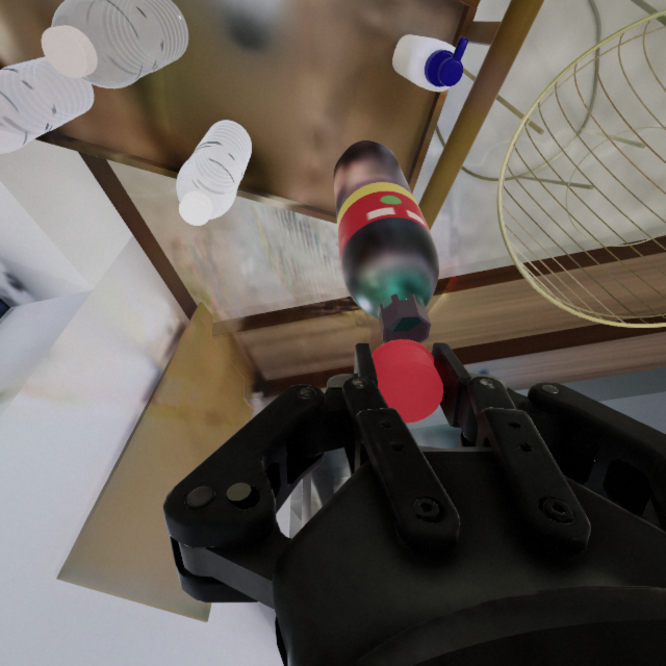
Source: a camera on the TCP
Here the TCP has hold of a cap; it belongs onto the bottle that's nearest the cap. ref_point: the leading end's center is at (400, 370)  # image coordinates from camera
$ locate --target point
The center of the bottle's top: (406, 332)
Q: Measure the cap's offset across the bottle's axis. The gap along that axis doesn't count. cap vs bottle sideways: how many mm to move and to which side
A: 7.4 mm, right
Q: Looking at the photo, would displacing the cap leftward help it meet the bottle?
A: No
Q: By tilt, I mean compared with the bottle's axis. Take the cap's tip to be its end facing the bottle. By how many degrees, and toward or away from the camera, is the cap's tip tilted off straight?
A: 21 degrees, away from the camera.
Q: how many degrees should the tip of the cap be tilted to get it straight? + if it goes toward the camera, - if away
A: +21°
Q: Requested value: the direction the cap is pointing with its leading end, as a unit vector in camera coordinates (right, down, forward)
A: [0.01, -0.39, 0.92]
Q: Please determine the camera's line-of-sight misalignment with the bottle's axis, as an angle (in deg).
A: 46
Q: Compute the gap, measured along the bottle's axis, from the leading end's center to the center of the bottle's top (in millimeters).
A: 25.6
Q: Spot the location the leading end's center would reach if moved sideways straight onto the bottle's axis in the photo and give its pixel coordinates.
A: (416, 370)
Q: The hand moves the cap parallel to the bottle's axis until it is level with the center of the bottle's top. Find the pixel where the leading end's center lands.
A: (391, 333)
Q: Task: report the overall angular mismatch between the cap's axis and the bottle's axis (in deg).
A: 21
